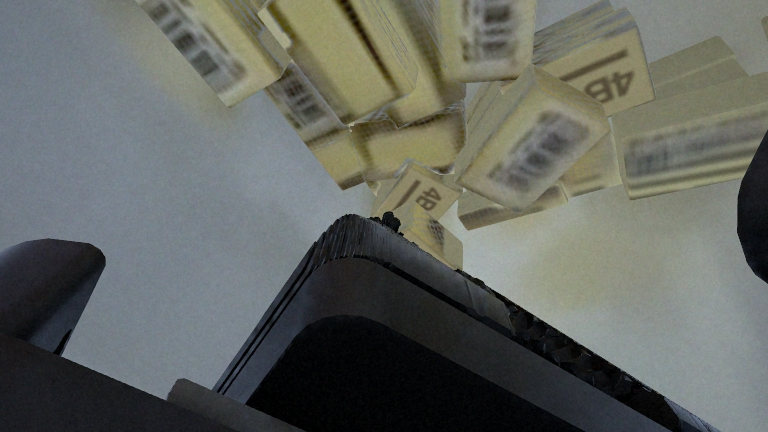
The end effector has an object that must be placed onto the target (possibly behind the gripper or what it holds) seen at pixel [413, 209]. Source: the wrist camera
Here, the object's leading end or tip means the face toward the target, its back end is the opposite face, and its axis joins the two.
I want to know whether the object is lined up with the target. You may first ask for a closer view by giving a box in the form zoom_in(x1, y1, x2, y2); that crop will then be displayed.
zoom_in(300, 120, 490, 310)
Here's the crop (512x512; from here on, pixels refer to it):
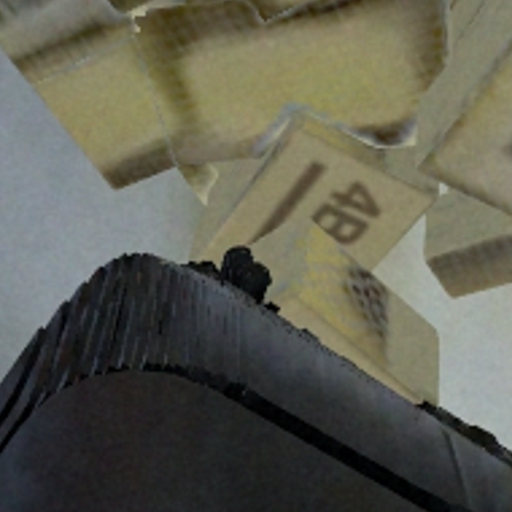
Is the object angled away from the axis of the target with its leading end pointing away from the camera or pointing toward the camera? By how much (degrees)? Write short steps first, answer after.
Leading end at (257, 337)
10 mm back along its center line: (246, 412)
If it were straight, that would be at (245, 412)
The difference has a component of 0.4 px toward the camera
At about 6.21 px/mm, that's 0.4 / 6.21 = 0.1 mm
Its back end leans asin(0.1 / 10) = 1° that way, so its leading end points away from the camera
Final answer: Away, 1°
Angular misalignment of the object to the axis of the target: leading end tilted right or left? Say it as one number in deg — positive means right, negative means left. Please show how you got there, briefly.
Leading end at (257, 337)
10 mm back along its center line: (246, 412)
If it were straight, that would be at (245, 412)
The difference has a component of 1.3 px right
At about 10.12 px/mm, that's 1.3 / 10.12 = 0.1 mm
Its back end leans asin(0.1 / 10) = 1° that way, so its leading end points left
Final answer: -1
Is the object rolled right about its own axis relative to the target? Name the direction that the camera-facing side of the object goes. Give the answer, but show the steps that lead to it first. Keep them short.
Across its leading end, its midline runs from (185, 280) to (324, 389)
Matched to the target, that would run from (166, 297) to (344, 375)
So it's rolled about 18° right
Final answer: Yes
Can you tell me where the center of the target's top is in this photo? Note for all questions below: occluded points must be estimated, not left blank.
(305, 240)
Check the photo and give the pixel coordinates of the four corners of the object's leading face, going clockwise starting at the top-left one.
(83, 344), (303, 207), (443, 329), (220, 442)
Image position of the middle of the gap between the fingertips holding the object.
(258, 368)
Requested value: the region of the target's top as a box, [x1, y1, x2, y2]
[180, 123, 444, 338]
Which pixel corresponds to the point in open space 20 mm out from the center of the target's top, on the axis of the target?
(287, 375)
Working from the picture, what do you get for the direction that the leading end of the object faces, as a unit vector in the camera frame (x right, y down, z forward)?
[0.13, -0.70, 0.71]
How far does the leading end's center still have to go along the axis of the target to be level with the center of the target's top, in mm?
15.5 mm
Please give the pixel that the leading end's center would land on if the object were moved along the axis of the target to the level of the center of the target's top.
(273, 235)
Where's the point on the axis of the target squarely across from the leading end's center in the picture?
(291, 343)
